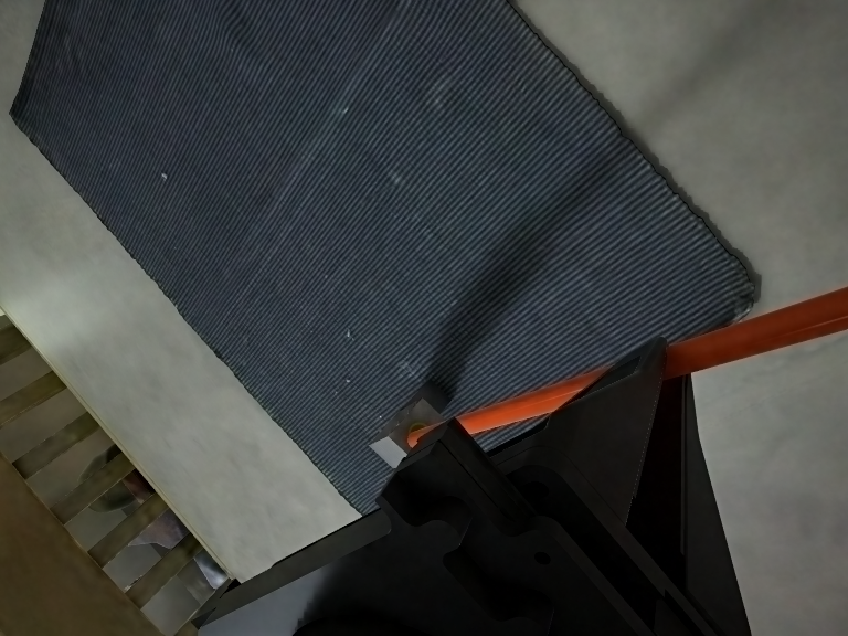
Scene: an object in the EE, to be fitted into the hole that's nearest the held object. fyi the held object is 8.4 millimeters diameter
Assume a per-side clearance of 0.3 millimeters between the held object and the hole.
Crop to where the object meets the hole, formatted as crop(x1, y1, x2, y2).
crop(340, 390, 460, 510)
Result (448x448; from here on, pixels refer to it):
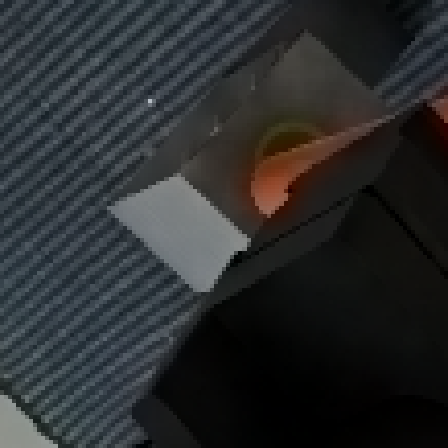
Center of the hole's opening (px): [295, 164]
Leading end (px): [280, 187]
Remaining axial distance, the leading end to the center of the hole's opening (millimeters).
Hard to tell from nearly end-on: roughly 0 to 27 mm. A side view would settle it.
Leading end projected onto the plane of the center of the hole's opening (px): [274, 190]
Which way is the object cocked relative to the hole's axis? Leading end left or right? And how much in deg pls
Hard to tell from this view: probably between 26° left and 37° right. I'd look again from closer, or from another side.
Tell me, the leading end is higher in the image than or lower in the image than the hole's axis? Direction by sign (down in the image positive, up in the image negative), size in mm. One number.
3
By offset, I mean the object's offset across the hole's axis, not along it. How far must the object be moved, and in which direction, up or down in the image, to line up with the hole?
3 mm up
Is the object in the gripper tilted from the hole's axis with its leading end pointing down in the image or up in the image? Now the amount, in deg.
Hard to tell from this view: somewhere between 17° up and 45° down. A closer look or another angle would help.
